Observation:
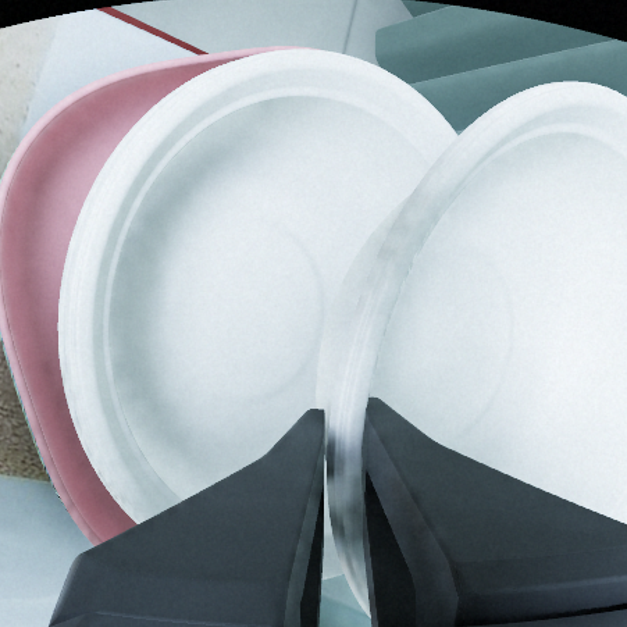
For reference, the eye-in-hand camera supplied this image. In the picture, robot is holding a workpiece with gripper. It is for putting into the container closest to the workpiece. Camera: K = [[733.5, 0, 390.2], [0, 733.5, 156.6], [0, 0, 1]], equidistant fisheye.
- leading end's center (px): (442, 350)
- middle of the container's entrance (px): (340, 324)
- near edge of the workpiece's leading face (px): (327, 336)
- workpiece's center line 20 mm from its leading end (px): (500, 367)
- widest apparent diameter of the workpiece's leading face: 293 px
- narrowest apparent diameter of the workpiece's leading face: 199 px
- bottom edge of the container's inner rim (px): (306, 568)
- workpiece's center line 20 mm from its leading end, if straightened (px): (501, 357)
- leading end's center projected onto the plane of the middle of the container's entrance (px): (418, 347)

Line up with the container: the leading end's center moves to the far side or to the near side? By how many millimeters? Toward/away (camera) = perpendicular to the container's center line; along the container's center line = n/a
28.2 mm to the near side

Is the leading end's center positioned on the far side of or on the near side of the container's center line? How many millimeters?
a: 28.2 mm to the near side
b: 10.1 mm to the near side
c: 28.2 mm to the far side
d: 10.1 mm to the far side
c

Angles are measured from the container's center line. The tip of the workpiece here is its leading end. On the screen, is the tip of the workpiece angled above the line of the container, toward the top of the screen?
Yes

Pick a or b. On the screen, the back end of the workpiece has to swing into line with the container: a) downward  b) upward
b
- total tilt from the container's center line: 7°
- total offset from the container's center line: 28.4 mm
